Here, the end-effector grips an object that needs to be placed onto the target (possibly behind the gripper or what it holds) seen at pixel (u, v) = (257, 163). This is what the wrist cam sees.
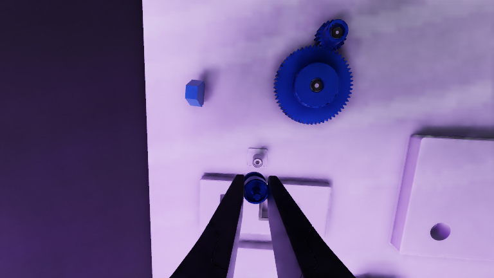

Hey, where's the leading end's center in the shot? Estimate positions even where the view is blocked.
[253, 183]
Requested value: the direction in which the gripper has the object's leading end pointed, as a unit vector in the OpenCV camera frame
[-0.04, -0.09, 1.00]
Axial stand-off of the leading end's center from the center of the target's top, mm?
Hard to tell from this far: about 42 to 60 mm. A closer look would help.
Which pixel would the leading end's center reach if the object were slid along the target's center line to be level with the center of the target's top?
[254, 160]
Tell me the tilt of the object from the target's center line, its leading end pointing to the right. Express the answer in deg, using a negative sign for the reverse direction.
-5
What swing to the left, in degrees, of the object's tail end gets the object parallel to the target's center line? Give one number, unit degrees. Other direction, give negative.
+5
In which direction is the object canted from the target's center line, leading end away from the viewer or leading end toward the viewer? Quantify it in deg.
away, 5 degrees
